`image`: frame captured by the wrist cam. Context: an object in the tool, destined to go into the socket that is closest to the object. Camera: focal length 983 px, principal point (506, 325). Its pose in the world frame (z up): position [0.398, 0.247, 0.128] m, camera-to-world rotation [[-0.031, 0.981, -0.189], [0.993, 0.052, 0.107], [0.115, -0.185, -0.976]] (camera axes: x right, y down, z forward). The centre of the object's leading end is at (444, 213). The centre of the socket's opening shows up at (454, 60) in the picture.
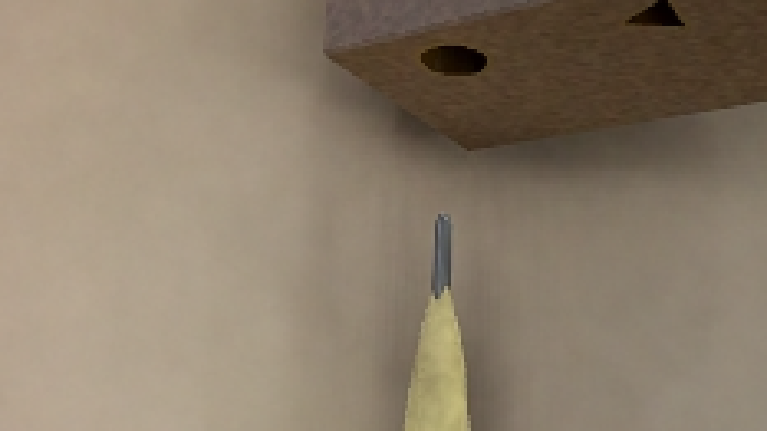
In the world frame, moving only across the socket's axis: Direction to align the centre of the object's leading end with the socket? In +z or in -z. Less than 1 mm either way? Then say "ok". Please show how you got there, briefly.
Move right ≈ 0.4 mm, along [0.00, 1.00, 0.04]
Move away from the camera ≈ -7.7 mm, along [0.00, 0.04, -1.00]
z: 0.4 × 0.04 + -7.7 × -1.0 = 7.7 mm
Final answer: +z
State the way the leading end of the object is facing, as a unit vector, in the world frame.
[-1.00, -0.01, 0.00]
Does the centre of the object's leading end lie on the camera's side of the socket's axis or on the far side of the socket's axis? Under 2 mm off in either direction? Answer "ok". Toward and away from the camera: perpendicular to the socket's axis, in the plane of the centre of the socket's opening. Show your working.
Leading end at (444, 213), socket at (454, 60)
Gap along the axis ≈ 15.1 mm
Pushed straight in, it lands at (449, 90)
Its miss has a component of 29.6 px away from the camera
Scale that way ≈ 3.84 px/mm
Offset = 29.6 / 3.84 = 7.7 mm
Final answer: Far side
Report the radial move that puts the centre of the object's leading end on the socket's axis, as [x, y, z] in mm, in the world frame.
[0.0, 0.1, 7.7]
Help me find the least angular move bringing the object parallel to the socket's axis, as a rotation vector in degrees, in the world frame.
[0, 0, -1]
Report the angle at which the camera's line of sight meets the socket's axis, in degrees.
64
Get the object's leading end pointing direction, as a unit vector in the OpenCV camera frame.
[0.02, -0.98, 0.18]
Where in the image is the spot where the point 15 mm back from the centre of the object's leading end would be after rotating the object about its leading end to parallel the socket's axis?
(438, 342)
